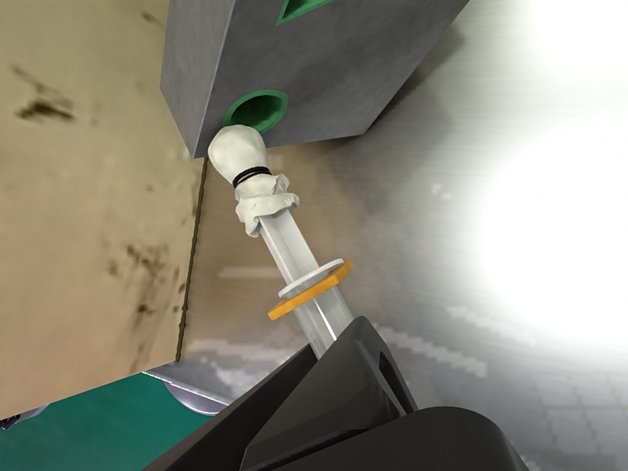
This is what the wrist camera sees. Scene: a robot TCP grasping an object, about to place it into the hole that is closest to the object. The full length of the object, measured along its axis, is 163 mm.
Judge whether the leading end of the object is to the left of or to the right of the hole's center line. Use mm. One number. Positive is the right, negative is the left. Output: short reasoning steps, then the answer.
Leading end at [228, 133], hole at [256, 115]
Gap along the axis ≈ 1.6 mm
Pushed straight in, it lands at [227, 129]
Its miss has a component of 33.0 px to the left
Scale that way ≈ 2.79 px/mm
Offset = 33.0 / 2.79 = 11.8 mm
Answer: -11.8
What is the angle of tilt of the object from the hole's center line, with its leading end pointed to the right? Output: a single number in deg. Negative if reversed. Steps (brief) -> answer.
Leading end at [228, 133]
50 mm back along its center line: [293, 254]
If it were straight, that would be at [289, 255]
The difference has a component of 3.6 px to the right
At about 3.06 px/mm, that's 3.6 / 3.06 = 1.2 mm
Its rear end leans asin(1.2 / 50) = 1° that way, so its leading end points to the left
Answer: -1
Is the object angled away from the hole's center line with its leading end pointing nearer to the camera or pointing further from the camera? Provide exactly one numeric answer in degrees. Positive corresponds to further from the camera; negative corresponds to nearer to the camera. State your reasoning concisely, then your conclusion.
Leading end at [228, 133]
50 mm back along its center line: [293, 254]
If it were straight, that would be at [289, 255]
The difference has a component of 1.7 px further from the camera
At about 0.7 px/mm, that's 1.7 / 0.7 = 2.4 mm
Its rear end leans asin(2.4 / 50) = 3° that way, so its leading end points nearer to the camera
Answer: -3
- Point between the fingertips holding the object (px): [347, 343]
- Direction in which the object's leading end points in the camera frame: [-0.47, -0.86, 0.19]
